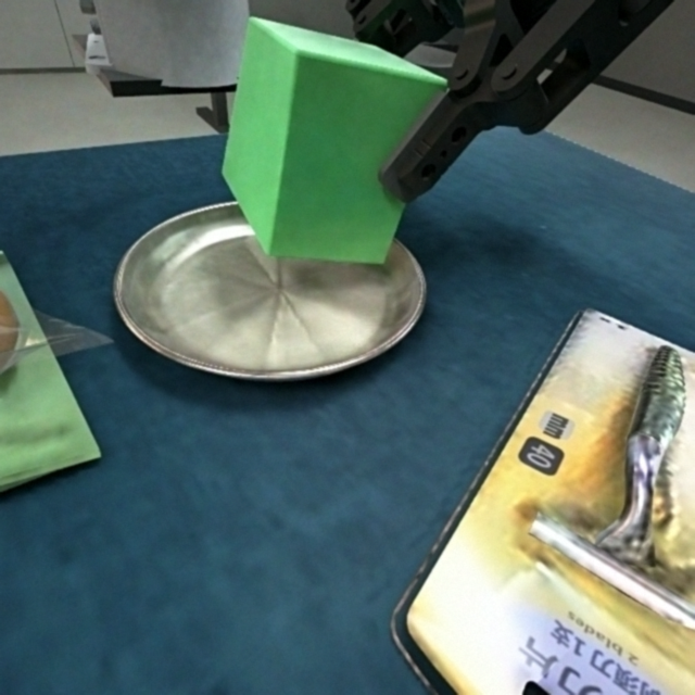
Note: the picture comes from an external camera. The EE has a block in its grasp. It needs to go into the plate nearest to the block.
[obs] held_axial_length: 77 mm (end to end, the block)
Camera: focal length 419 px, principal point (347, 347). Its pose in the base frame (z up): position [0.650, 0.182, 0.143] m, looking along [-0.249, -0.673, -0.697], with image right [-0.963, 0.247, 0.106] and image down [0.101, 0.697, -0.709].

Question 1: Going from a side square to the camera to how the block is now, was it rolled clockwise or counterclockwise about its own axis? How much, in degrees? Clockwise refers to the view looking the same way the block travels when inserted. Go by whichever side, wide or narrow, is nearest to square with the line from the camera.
Counterclockwise, 30°
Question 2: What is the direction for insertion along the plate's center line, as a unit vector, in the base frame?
[0.00, 0.00, -1.00]
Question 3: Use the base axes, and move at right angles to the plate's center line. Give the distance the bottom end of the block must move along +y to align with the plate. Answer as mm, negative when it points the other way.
+21
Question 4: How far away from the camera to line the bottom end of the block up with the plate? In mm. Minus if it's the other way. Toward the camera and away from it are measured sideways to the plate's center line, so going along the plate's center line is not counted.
-23
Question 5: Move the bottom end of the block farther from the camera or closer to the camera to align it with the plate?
Closer
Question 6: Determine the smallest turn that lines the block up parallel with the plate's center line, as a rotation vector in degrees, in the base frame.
[1, 15, 0]
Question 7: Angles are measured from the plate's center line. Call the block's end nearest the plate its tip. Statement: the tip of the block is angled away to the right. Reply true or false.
false
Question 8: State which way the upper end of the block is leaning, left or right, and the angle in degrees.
Right, 15 degrees
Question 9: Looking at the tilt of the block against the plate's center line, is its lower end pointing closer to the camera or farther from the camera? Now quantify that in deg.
Closer, 1°
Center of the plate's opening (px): (278, 266)
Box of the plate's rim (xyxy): [122, 201, 416, 371]
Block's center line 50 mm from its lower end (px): (335, 111)
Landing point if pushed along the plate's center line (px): (300, 241)
